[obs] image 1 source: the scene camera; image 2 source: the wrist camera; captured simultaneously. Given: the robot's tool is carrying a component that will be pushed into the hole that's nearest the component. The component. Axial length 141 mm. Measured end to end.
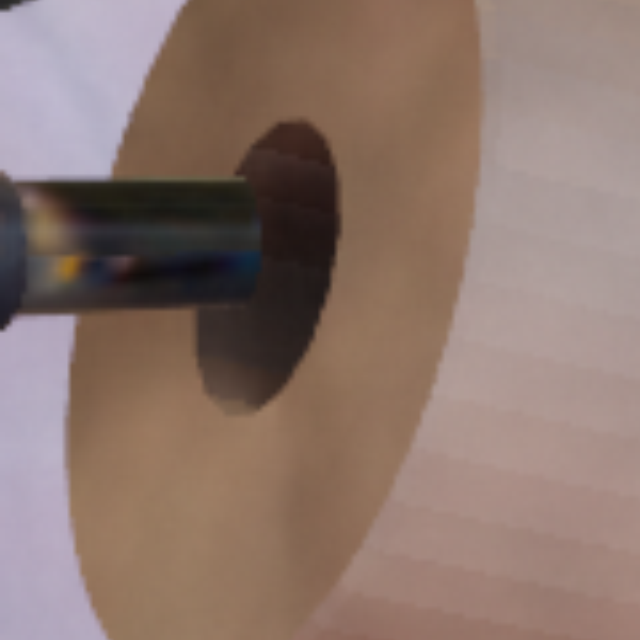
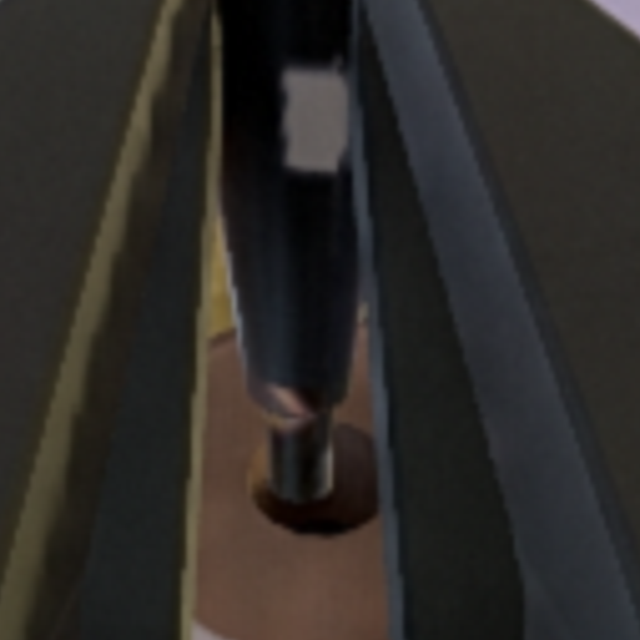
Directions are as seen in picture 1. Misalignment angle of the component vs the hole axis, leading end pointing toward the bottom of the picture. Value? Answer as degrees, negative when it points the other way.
-13
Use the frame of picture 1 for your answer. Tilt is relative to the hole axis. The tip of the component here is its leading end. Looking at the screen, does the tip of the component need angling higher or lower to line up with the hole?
Lower
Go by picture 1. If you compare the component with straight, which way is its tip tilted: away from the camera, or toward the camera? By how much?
Toward the camera, 9 degrees
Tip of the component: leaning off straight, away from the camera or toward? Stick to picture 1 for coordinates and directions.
Toward
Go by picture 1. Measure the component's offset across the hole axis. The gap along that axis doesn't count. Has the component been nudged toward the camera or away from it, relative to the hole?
Toward it
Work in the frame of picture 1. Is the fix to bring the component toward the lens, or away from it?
Away from the lens, 3 mm.
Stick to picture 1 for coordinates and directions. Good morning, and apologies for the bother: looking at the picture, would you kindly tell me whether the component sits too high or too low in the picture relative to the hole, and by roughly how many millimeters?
Too high, by 1 mm
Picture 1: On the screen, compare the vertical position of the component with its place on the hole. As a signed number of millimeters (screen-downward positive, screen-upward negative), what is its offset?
-1 mm
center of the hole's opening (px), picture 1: [266, 266]
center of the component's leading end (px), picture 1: [243, 241]
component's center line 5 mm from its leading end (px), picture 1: [128, 243]
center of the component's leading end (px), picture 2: [300, 482]
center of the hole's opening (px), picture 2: [320, 477]
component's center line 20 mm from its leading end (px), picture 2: [297, 305]
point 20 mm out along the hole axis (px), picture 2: [319, 351]
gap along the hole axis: 3 mm
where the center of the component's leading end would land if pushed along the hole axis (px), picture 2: [301, 496]
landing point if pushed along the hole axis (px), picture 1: [296, 254]
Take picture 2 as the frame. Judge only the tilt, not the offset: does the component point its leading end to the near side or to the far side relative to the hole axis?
near side
